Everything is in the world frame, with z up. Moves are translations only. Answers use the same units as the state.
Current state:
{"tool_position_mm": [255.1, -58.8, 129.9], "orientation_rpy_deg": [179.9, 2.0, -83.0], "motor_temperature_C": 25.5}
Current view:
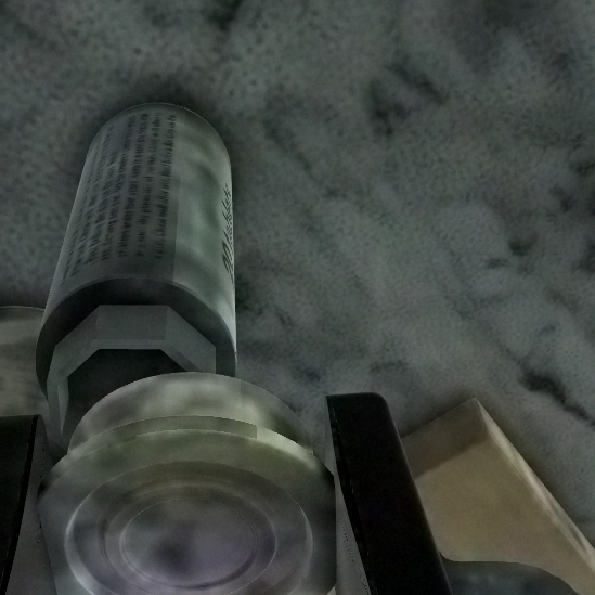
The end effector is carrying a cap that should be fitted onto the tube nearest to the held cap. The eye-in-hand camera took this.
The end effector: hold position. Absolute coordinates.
[255.1, -58.8, 129.9]
